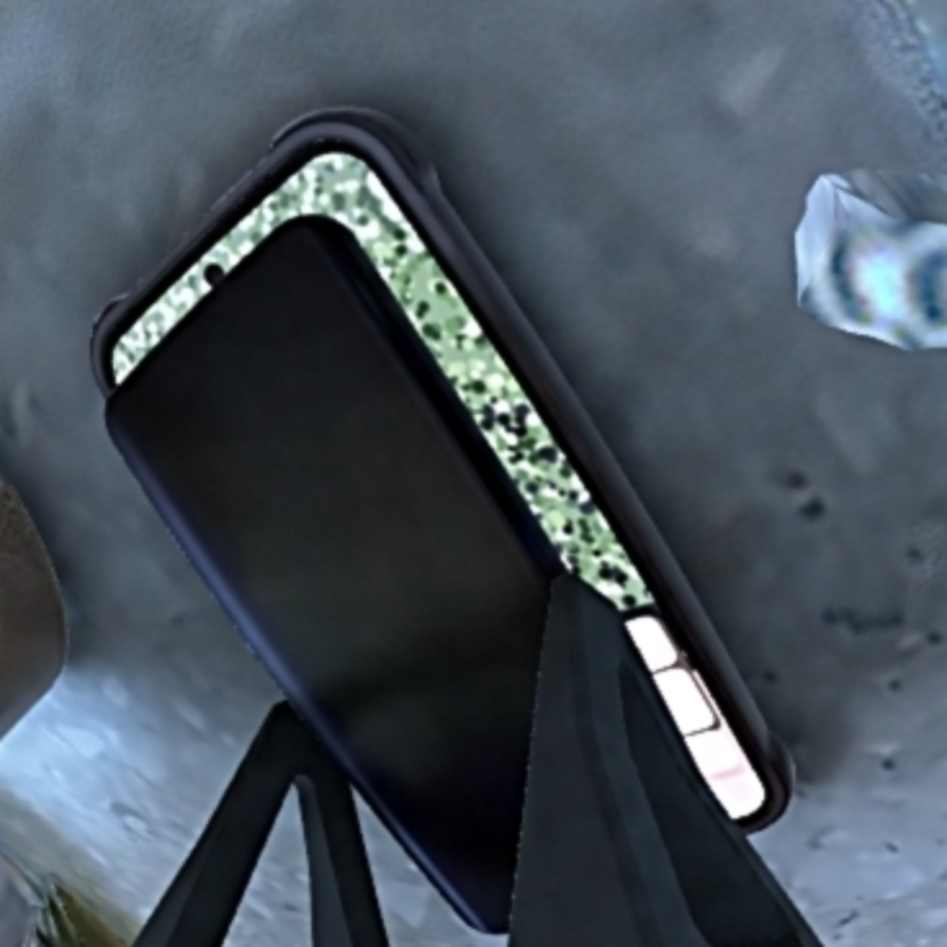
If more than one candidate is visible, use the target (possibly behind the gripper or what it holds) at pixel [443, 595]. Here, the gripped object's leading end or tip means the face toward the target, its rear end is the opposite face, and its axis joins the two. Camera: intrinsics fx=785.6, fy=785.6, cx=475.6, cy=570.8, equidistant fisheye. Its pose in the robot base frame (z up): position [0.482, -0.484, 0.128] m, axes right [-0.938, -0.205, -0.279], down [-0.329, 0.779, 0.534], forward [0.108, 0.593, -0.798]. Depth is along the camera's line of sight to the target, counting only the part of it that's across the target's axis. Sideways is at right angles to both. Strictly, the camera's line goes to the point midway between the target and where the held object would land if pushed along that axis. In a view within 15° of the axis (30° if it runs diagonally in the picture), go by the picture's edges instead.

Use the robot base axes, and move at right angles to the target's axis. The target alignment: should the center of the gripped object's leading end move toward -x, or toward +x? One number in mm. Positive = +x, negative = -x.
-0.2
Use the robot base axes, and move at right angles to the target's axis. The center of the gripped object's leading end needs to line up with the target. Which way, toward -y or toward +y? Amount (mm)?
-y, 0.5 mm
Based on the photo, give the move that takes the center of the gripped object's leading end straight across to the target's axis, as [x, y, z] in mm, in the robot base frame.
[-0.2, -0.5, 0.0]
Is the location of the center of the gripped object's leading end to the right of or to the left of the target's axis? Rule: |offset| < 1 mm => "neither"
neither
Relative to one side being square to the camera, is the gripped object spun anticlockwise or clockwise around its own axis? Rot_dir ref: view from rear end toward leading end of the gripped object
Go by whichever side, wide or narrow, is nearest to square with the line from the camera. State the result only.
Clockwise
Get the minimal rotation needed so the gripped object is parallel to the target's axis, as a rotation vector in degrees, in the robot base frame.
[-6, -5, 0]
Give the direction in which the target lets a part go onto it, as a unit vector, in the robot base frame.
[0.00, 0.00, -1.00]
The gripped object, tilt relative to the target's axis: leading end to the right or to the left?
Right
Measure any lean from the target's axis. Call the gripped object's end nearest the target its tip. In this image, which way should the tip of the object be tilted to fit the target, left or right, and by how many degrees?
Left, 6 degrees
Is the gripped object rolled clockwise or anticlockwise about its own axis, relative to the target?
Anticlockwise
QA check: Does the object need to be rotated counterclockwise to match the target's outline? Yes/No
No
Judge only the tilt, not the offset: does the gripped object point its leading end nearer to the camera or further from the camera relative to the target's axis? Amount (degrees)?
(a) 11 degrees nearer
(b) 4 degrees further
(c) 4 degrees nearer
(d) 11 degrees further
b
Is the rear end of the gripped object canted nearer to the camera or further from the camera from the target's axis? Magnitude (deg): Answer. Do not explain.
Nearer, 4 degrees
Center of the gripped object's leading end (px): [423, 631]
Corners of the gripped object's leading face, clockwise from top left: [119, 400], [334, 196], [745, 859], [488, 914]
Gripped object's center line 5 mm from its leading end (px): [411, 645]
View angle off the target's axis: 40 degrees
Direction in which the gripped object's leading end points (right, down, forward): [0.34, -0.42, 0.84]
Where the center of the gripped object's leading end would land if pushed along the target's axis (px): [442, 596]
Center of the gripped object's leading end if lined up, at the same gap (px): [424, 629]
